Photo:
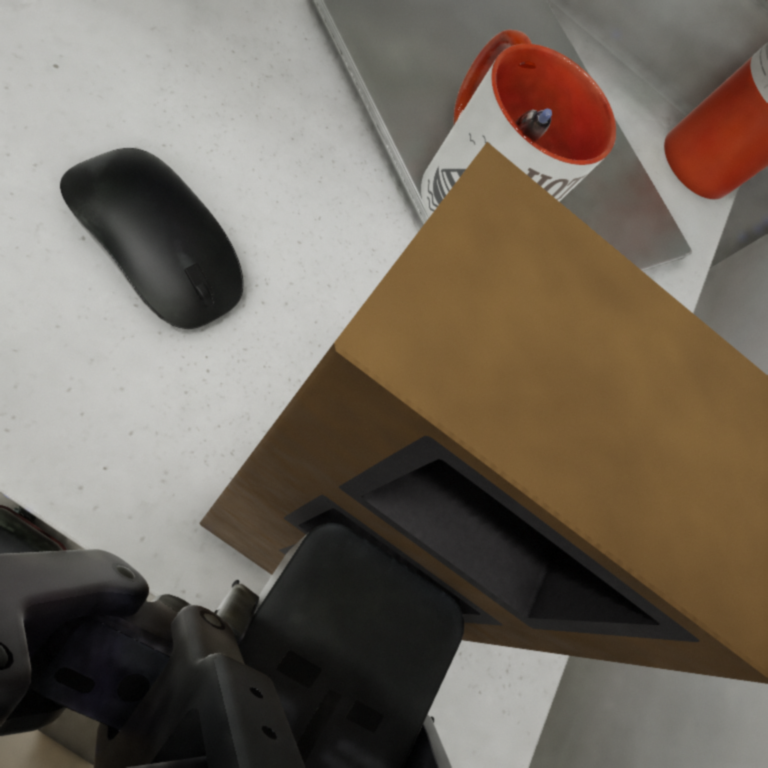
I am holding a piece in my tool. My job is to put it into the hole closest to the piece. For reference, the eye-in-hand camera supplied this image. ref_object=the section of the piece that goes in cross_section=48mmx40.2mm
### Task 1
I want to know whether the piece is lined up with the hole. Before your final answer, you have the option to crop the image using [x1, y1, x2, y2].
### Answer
[210, 368, 610, 768]
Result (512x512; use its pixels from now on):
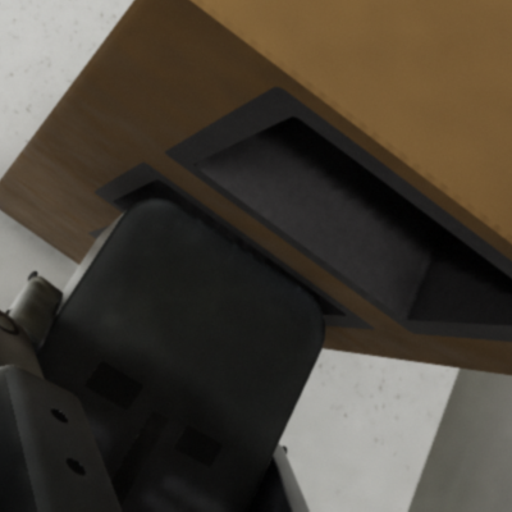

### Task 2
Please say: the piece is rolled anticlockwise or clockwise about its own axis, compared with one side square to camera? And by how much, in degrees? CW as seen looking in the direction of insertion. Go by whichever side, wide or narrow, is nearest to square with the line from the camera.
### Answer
Clockwise, 11°

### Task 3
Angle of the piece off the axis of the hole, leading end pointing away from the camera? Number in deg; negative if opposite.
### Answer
0

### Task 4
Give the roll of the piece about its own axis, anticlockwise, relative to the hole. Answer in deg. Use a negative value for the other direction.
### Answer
+5

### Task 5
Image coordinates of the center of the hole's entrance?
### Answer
(219, 253)

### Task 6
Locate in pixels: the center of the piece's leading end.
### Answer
(218, 256)

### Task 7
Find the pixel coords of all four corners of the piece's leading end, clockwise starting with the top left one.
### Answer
(129, 218), (164, 190), (327, 302), (261, 308)

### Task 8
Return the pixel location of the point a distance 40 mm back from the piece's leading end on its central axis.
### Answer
(118, 431)

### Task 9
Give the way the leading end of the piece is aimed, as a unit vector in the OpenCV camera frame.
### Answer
[0.50, -0.73, 0.47]

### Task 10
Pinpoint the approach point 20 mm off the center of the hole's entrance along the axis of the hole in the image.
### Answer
(173, 335)

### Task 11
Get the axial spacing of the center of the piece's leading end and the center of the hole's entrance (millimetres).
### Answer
1 mm

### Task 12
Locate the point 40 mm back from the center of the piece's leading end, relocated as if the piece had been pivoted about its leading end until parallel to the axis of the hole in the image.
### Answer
(118, 432)

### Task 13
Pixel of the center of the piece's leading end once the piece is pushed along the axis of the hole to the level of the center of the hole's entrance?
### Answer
(219, 252)
